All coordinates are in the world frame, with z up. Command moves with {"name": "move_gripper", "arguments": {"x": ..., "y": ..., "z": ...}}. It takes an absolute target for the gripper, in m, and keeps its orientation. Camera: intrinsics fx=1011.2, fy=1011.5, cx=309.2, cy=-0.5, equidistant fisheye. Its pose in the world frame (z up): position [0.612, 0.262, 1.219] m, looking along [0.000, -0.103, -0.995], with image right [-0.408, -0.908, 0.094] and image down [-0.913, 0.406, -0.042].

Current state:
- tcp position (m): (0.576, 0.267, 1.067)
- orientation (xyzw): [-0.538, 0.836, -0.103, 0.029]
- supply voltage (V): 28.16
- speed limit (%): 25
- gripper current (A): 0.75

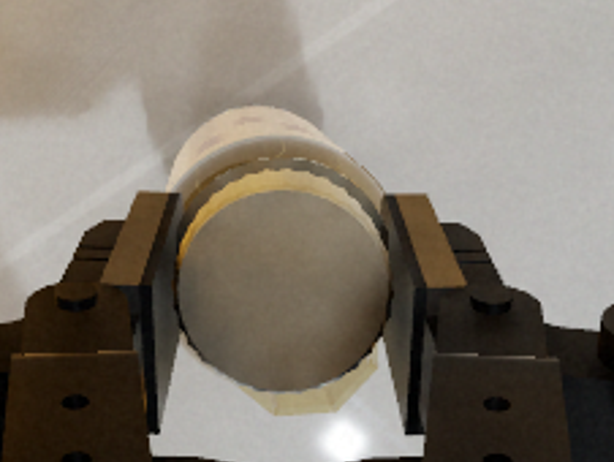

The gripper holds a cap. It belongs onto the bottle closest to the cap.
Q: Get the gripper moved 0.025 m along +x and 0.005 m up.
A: {"name": "move_gripper", "arguments": {"x": 0.601, "y": 0.267, "z": 1.072}}
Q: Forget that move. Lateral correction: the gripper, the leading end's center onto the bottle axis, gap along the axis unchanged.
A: {"name": "move_gripper", "arguments": {"x": 0.561, "y": 0.270, "z": 1.067}}
